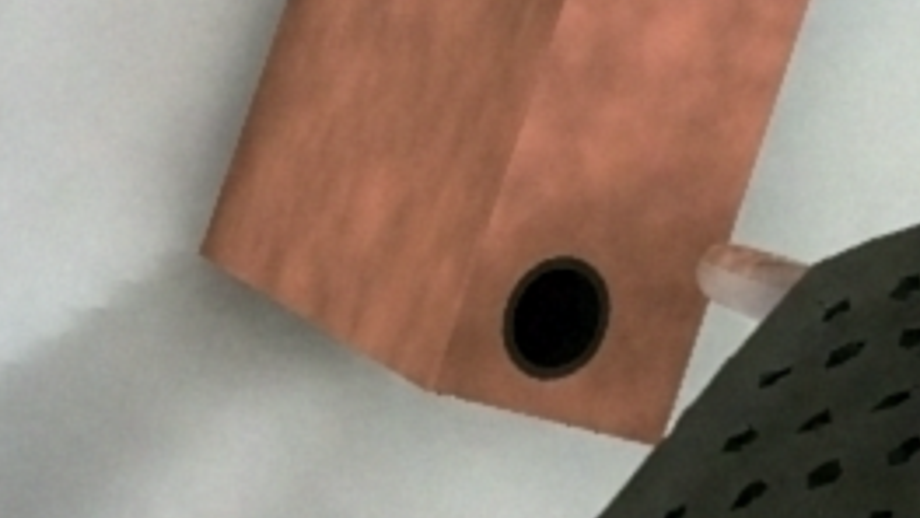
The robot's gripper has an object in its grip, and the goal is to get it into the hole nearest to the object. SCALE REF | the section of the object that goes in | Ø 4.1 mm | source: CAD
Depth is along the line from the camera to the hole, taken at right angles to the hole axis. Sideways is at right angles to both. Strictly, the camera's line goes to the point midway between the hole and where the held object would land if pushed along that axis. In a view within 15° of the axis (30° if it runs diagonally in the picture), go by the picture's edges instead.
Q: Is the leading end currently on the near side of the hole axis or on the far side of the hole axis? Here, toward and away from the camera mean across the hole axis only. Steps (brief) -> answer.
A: Leading end at (713, 270), hole at (557, 318)
Gap along the axis ≈ 9.8 mm
Pushed straight in, it lands at (626, 232)
Its miss has a component of 26.5 px to the far side
Scale that way ≈ 13.55 px/mm
Offset = 26.5 / 13.55 = 2.0 mm
=> far side

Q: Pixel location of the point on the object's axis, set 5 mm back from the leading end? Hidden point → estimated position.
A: (766, 285)

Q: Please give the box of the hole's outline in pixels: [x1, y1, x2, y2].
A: [512, 268, 600, 368]

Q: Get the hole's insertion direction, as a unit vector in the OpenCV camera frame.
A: [-0.54, -0.12, 0.84]

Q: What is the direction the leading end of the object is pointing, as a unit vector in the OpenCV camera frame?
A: [-0.58, -0.06, 0.81]

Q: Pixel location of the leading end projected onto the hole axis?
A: (642, 361)

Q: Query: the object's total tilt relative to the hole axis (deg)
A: 5
